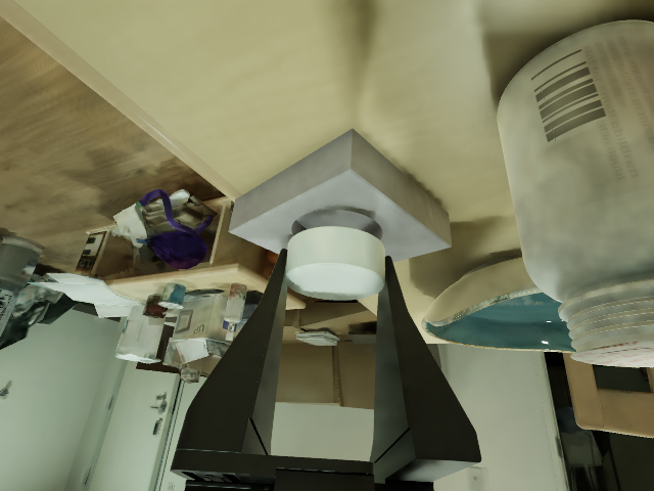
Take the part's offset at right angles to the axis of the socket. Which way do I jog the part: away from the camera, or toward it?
away
